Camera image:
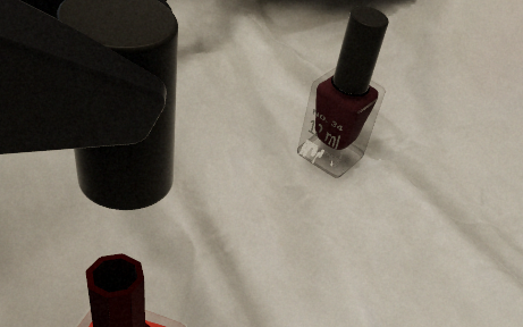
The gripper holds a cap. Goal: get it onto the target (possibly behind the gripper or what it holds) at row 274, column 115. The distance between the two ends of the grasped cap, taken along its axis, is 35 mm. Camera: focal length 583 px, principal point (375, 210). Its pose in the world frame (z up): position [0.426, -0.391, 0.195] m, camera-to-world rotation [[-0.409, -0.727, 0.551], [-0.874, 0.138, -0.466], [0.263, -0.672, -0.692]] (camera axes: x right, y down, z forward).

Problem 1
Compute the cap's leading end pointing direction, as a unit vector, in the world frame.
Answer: [0.01, 0.00, -1.00]
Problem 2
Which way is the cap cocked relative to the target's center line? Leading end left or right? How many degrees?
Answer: 0°
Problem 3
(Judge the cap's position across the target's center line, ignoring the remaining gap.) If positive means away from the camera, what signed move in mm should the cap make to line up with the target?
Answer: +2.0 mm
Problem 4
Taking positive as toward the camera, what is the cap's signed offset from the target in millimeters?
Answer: +2.0 mm
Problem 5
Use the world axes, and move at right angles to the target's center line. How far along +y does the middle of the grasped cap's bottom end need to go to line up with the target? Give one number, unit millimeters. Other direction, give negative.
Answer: +3.1
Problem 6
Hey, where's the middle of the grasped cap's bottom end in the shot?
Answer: (127, 178)
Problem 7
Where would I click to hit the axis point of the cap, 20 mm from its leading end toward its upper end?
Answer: (123, 94)
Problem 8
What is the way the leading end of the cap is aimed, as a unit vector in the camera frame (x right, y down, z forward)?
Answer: [-0.26, 0.67, 0.70]
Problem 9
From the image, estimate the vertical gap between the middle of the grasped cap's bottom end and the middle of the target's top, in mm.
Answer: 33.1
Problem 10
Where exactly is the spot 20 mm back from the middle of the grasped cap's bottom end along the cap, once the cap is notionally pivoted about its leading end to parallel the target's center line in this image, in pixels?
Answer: (123, 93)
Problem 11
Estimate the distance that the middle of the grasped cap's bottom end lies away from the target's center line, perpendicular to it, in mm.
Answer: 4.0
